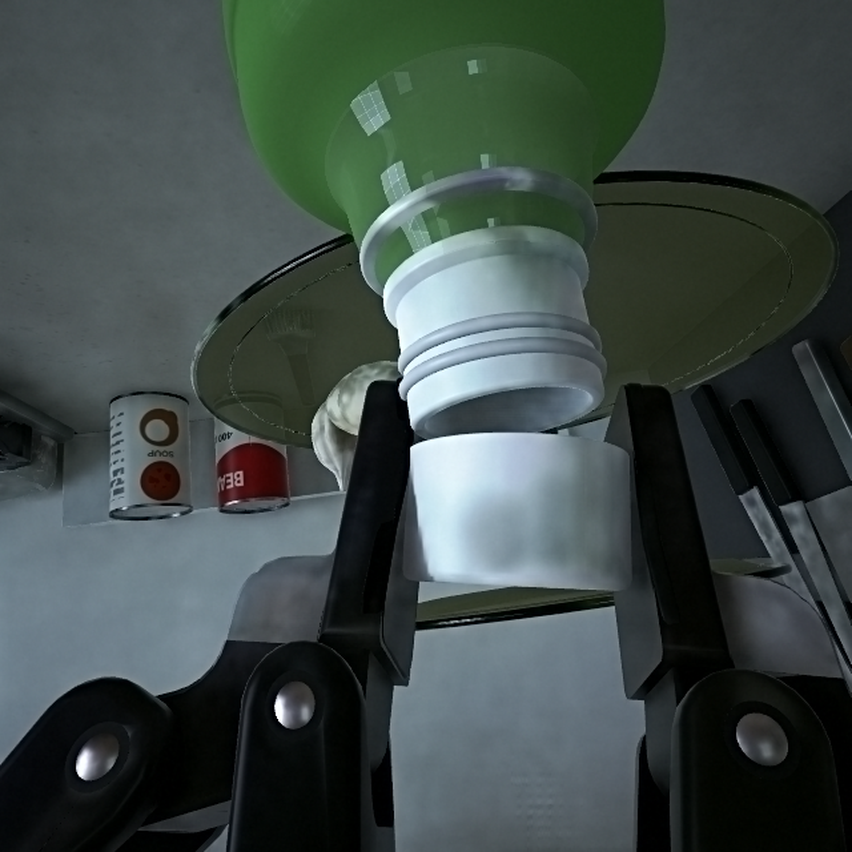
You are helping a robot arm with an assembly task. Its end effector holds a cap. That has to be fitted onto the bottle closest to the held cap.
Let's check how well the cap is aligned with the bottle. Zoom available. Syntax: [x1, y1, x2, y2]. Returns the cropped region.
[320, 320, 660, 660]
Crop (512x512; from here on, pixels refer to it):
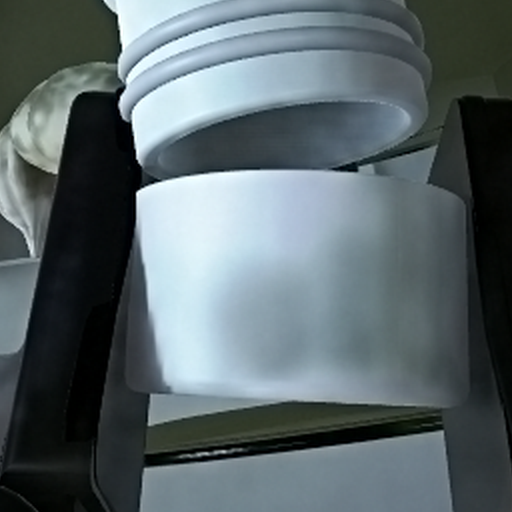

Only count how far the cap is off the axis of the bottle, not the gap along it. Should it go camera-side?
Yes.

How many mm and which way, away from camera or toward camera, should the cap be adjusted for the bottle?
4.3 mm toward the camera.

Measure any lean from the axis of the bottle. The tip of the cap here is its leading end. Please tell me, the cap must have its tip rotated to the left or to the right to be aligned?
To the left.

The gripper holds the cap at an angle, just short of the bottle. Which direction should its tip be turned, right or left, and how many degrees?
Left, 11 degrees
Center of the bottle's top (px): (282, 147)
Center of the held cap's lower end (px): (293, 207)
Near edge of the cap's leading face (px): (285, 168)
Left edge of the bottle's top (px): (139, 174)
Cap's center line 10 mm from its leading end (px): (292, 318)
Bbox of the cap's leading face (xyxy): [130, 168, 464, 235]
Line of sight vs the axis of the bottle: 75°
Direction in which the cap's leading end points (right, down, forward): [0.05, -0.97, 0.25]
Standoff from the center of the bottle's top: 4.6 mm
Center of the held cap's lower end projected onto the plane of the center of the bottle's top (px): (284, 159)
